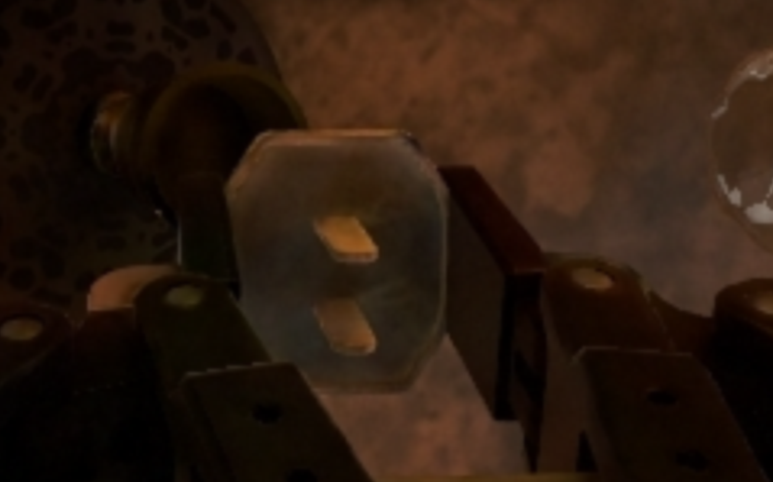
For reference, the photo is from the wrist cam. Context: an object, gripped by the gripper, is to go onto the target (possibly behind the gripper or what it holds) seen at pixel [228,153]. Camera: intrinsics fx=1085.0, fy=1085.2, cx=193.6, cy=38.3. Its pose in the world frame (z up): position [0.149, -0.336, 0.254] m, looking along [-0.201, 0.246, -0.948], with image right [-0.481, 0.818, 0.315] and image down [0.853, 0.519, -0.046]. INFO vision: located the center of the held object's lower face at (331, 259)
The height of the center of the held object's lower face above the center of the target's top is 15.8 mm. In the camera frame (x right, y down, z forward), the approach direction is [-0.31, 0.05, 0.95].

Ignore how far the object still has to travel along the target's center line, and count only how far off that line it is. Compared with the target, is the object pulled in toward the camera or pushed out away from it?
Pushed out
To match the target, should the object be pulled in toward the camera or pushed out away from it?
Pulled in
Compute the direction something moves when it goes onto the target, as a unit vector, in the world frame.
[0.00, 0.00, -1.00]
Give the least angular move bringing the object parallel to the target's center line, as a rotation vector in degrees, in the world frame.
[-9, -15, 0]
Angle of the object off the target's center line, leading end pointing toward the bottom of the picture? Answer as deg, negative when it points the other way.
-13
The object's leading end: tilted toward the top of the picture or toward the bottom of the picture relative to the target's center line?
Up
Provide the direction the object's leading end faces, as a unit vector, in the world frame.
[-0.27, 0.15, -0.95]
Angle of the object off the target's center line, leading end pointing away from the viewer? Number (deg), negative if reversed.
13
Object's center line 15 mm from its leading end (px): (351, 294)
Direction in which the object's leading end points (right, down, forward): [-0.05, -0.11, 0.99]
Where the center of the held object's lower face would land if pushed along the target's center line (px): (290, 245)
